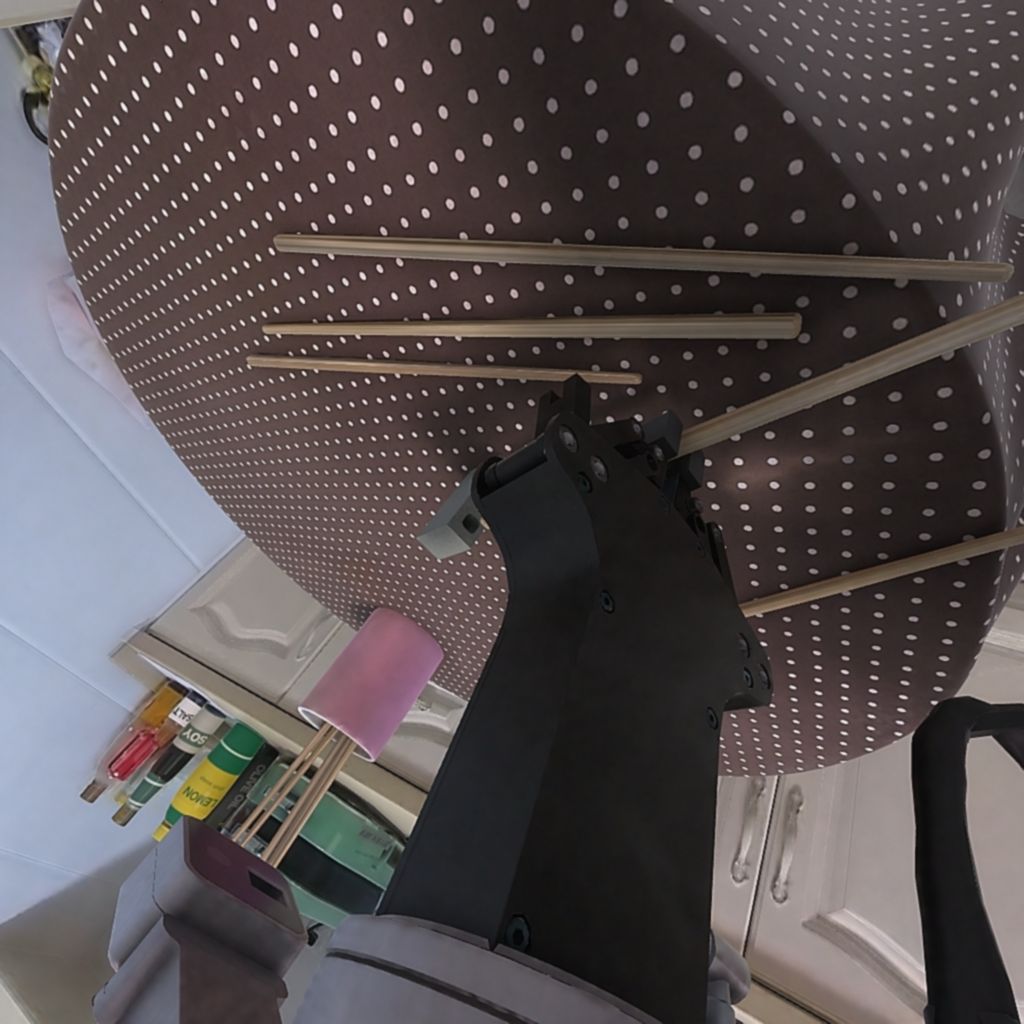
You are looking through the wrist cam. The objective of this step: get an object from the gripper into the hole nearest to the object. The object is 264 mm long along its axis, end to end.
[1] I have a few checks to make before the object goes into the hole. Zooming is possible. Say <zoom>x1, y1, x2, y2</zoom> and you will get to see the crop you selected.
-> <zoom>410, 480, 510, 580</zoom>
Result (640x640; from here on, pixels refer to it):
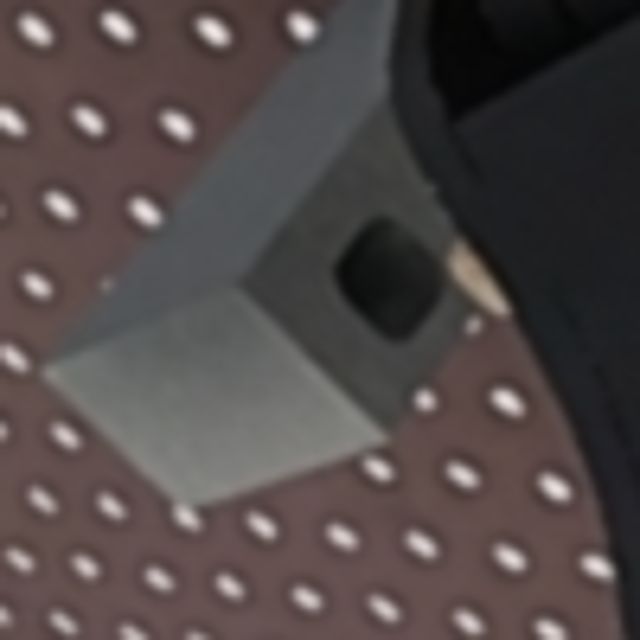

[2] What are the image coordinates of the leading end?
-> [483, 266]

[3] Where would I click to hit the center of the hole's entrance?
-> [390, 278]

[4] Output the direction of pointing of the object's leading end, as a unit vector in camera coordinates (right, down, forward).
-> [-0.63, 0.25, 0.73]

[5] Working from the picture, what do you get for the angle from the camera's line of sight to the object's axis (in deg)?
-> 40°

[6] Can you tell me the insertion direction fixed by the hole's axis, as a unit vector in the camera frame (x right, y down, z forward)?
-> [-0.60, 0.24, 0.77]

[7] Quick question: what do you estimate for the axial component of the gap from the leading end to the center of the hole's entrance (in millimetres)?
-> 13.9 mm

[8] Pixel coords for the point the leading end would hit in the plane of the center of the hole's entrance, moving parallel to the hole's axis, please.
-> [378, 308]

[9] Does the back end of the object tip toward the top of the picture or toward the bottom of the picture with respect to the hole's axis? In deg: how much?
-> Unclear from this view: somewhere between 4° up and 26° down. A closer look or another angle would help.

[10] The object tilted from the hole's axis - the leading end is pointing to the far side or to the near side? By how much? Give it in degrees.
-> Unclear from this view: somewhere between 28° to the near side and 2° to the far side. A closer look or another angle would help.

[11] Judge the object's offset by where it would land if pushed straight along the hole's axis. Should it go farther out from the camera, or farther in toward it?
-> Farther out from the camera, 2.0 mm.

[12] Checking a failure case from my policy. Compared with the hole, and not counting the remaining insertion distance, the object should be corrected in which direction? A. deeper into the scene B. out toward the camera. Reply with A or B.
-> A

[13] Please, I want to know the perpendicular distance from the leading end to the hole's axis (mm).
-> 2.6 mm
